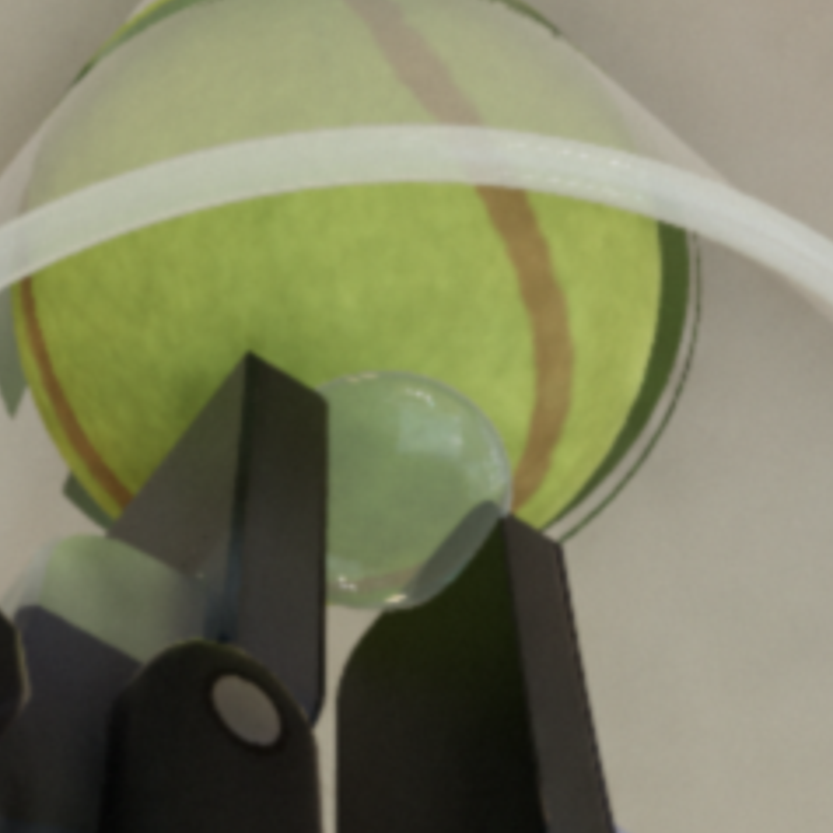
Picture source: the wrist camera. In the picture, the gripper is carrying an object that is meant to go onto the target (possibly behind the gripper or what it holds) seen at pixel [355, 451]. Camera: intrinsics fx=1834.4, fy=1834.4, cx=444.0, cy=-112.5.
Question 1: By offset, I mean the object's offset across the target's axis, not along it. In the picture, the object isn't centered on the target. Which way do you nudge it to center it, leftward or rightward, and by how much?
Leftward, 1.9 mm
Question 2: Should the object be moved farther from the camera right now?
Yes
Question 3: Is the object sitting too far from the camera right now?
No
